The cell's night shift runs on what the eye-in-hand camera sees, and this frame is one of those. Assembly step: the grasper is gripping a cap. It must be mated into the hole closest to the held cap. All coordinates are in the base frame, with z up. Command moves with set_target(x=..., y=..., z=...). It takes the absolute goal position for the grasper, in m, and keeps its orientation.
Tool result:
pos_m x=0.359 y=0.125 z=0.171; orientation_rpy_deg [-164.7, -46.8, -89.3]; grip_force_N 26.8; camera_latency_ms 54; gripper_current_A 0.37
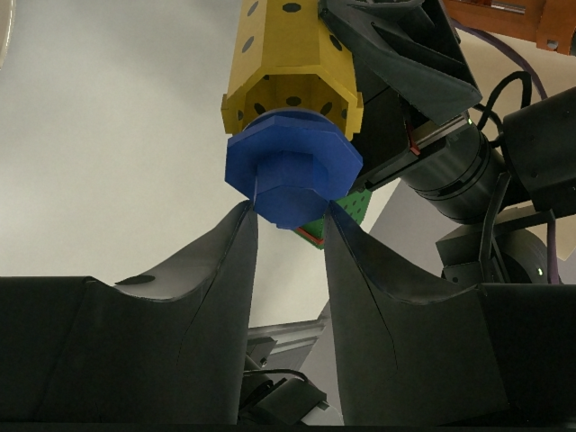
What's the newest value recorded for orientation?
[-164.7, -46.8, -89.3]

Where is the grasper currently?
x=0.359 y=0.125 z=0.171
